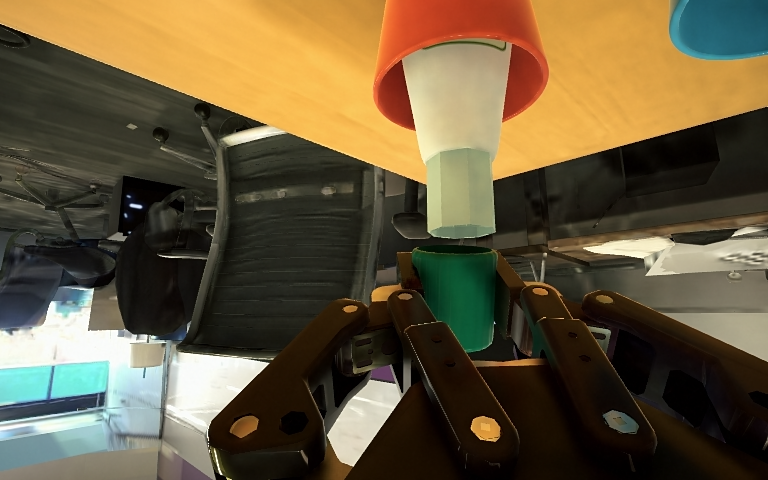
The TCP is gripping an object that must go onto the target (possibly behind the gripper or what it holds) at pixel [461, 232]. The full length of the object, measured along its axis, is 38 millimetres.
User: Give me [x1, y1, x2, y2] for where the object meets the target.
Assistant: [360, 180, 550, 370]
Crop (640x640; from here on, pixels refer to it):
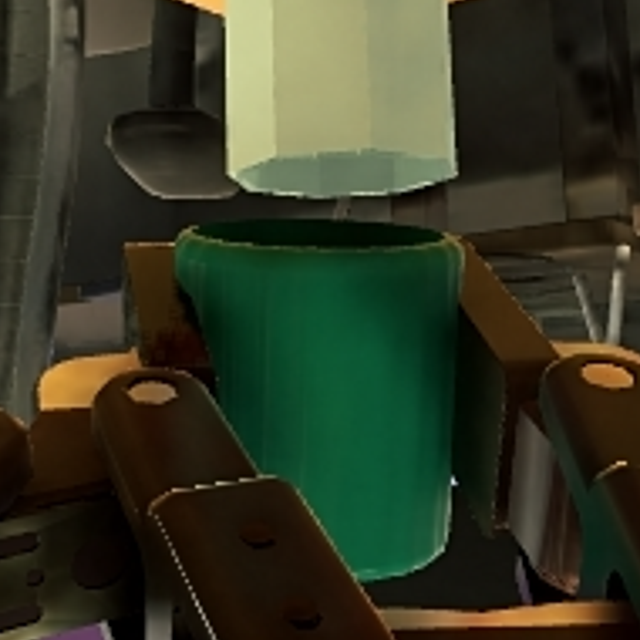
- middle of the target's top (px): (342, 176)
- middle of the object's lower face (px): (316, 232)
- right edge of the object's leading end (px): (462, 235)
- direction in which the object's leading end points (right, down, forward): [0.00, -1.00, -0.10]
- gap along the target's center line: 8.1 mm
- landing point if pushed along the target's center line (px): (314, 167)

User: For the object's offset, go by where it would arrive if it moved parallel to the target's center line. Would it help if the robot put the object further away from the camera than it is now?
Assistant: Yes

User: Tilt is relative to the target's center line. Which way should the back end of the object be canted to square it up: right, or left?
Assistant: It should be canted right.

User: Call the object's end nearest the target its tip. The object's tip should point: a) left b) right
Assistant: a

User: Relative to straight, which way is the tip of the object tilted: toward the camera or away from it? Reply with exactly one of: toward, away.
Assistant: toward

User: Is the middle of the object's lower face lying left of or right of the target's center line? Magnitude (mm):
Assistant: left, 3.4 mm
